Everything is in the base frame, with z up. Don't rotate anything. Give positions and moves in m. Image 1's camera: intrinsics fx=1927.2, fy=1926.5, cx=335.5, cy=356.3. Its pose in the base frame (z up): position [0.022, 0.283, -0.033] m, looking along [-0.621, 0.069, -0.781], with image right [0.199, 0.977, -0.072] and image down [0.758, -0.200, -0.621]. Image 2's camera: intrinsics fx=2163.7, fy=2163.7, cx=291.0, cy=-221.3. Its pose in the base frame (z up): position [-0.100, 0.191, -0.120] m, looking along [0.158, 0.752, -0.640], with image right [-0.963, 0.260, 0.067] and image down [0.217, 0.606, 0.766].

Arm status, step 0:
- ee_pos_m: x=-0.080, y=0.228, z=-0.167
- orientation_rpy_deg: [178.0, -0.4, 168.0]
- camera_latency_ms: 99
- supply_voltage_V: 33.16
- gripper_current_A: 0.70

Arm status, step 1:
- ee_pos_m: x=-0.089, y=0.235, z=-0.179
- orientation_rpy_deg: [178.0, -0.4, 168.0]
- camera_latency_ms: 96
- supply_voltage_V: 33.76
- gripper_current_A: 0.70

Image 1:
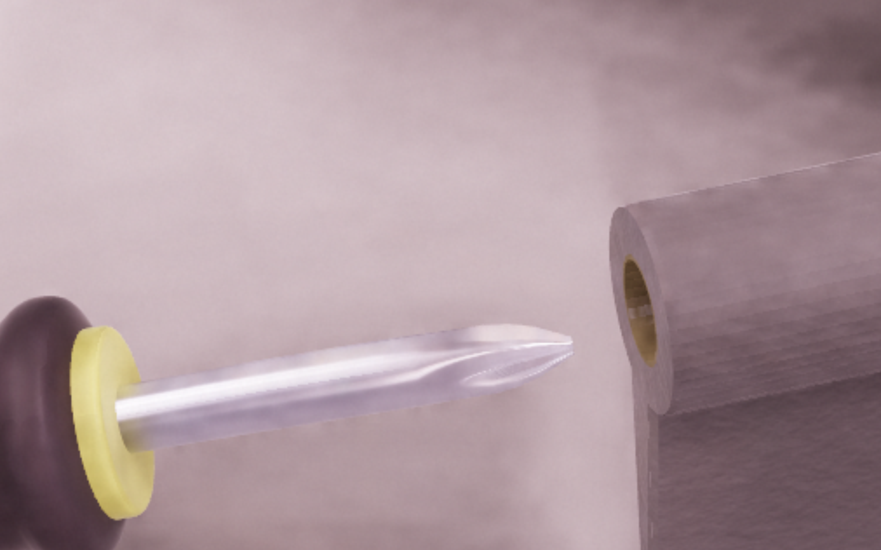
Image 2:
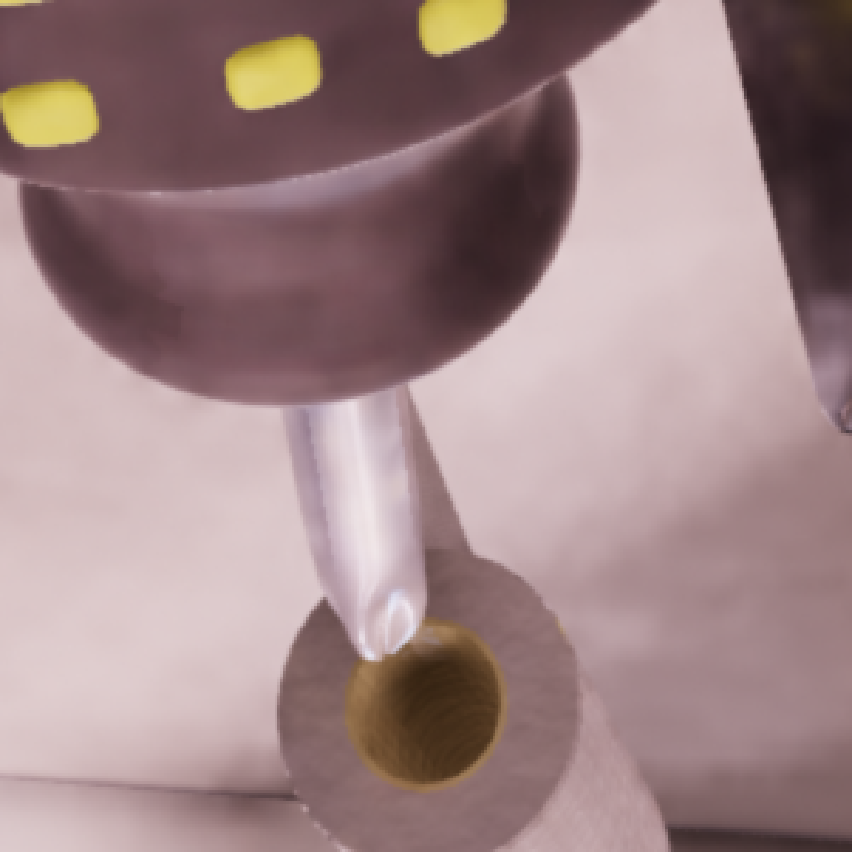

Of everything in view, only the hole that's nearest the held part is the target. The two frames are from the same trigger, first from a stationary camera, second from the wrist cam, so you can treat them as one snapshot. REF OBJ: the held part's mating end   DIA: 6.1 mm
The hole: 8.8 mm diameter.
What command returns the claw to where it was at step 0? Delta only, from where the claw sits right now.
x=0.009, y=-0.007, z=0.012
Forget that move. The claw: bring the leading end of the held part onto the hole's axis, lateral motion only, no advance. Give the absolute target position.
x=-0.090, y=0.235, z=-0.178
